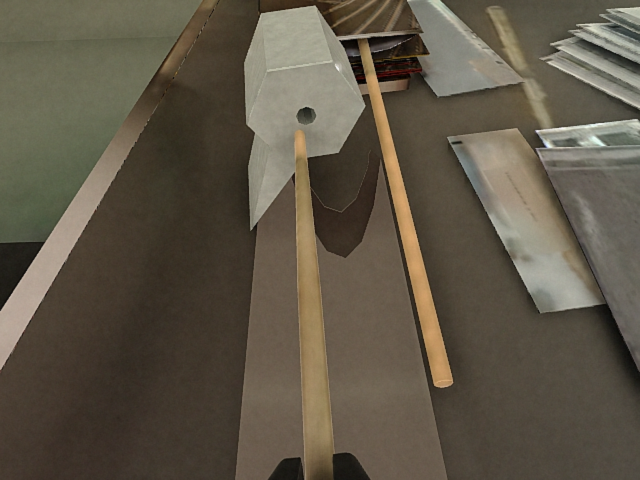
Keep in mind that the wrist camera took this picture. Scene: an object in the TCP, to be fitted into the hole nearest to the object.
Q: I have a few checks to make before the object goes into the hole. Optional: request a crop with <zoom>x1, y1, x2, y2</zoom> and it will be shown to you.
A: <zoom>260, 80, 370, 190</zoom>
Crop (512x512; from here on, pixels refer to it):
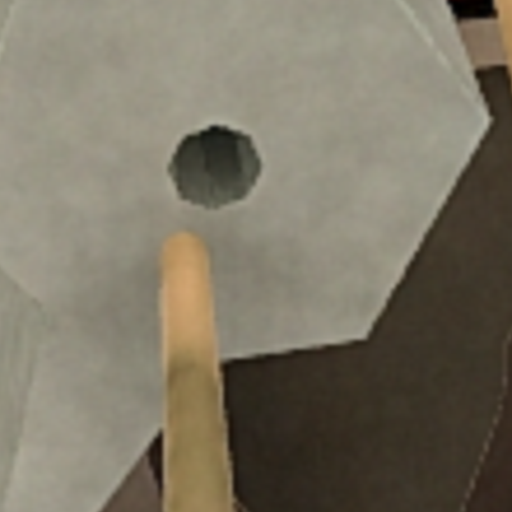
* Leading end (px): (183, 243)
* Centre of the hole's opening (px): (215, 167)
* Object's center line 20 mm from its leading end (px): (195, 434)
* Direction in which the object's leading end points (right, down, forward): [-0.07, -0.75, 0.66]
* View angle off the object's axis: 34°
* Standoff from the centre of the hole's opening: 1 mm
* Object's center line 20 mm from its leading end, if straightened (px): (215, 433)
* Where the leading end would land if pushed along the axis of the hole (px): (181, 231)

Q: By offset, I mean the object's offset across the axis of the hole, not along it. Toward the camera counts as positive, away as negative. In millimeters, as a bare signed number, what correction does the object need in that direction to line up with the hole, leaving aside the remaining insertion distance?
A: 4

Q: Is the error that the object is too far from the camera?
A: Yes

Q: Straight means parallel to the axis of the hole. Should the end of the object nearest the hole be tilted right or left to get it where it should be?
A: left

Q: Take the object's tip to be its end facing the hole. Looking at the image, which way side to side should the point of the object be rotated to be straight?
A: Left
